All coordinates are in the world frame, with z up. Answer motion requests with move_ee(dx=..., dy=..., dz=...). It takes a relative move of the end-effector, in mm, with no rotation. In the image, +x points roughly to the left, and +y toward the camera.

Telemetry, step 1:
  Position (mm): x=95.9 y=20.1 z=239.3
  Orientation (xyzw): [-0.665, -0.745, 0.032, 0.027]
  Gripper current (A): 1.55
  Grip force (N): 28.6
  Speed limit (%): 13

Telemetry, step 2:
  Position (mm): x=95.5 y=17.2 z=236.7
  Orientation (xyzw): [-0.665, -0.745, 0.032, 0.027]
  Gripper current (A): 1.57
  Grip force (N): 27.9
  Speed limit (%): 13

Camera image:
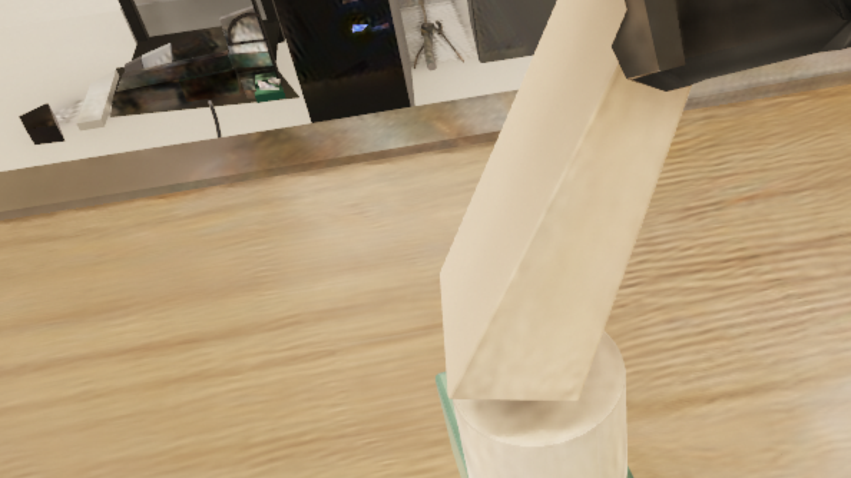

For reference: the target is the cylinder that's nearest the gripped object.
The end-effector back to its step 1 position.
move_ee(dx=0.4, dy=2.9, dz=2.6)
